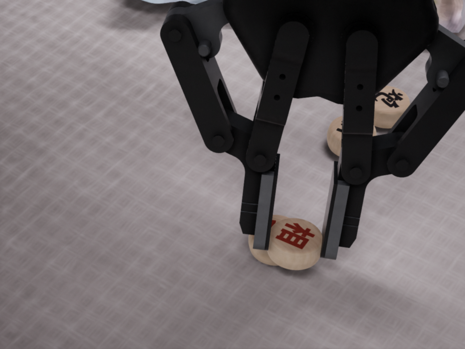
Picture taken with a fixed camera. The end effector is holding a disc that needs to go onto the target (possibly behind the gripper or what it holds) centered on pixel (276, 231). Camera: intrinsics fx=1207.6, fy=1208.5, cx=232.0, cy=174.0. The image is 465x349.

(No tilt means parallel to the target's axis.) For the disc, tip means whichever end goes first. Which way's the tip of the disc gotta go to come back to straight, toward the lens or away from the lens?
Away
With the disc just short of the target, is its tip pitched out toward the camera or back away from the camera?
Out toward the camera
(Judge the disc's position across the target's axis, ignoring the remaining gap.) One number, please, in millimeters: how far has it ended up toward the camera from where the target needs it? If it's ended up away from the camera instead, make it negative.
+14.9 mm
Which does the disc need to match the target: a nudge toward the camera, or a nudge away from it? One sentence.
It needs a nudge away from the camera.
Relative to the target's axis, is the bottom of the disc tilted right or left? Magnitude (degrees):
2.9 deg left
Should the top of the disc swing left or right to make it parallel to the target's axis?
left
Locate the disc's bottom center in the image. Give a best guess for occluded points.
(293, 252)
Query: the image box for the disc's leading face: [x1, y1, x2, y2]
[266, 234, 320, 271]
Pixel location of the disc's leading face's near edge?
(292, 271)
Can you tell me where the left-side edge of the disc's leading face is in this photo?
(266, 249)
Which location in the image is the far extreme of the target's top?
(277, 213)
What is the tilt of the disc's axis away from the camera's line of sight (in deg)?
47.1
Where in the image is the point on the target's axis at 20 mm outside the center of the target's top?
(278, 199)
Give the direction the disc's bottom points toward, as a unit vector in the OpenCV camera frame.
[-0.08, 0.77, 0.64]
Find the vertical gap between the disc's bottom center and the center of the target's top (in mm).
2.7
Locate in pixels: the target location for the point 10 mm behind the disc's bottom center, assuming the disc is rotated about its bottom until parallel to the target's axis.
(294, 236)
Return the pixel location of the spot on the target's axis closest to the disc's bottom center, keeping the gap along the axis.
(276, 227)
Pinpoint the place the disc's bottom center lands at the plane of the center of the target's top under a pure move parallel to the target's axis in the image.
(292, 257)
